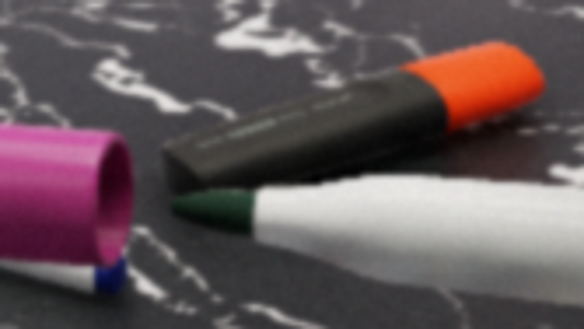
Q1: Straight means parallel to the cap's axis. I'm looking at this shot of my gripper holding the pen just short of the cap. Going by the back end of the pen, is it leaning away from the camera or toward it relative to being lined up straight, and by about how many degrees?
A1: Away from the camera, 4°
